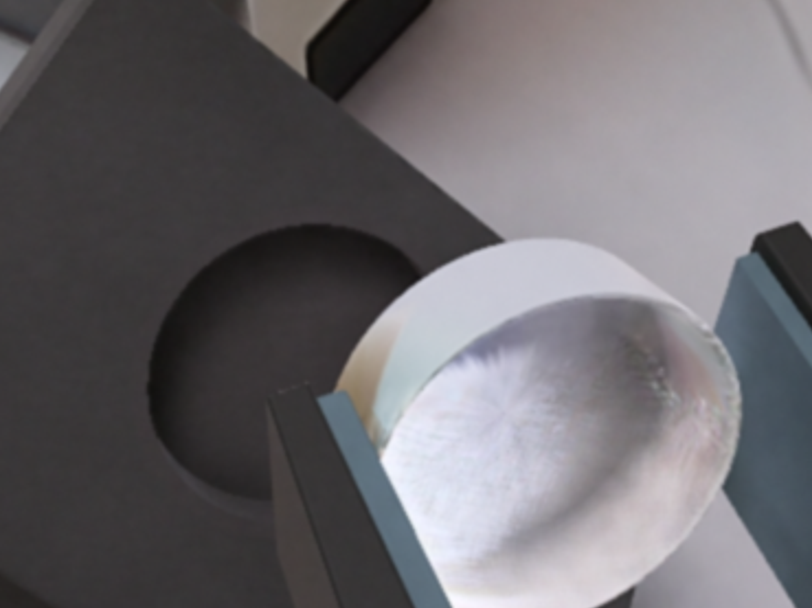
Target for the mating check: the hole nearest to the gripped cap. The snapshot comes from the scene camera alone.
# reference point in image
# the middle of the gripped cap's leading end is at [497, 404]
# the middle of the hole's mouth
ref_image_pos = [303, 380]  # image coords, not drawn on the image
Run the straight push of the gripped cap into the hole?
No. Tilt the gripped cap's tail end 6° left and 11° up in the image, pivoting on its leading end. Shift the gripped cap 1.11 cm left and 0.95 cm down in the image. Then slide it straight in.
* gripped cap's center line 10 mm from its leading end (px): [539, 454]
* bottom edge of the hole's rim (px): [296, 524]
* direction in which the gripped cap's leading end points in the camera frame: [-0.23, -0.55, 0.80]
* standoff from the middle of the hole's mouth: 3.81 cm
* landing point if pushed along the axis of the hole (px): [393, 304]
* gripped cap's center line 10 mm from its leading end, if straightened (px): [531, 437]
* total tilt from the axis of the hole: 13°
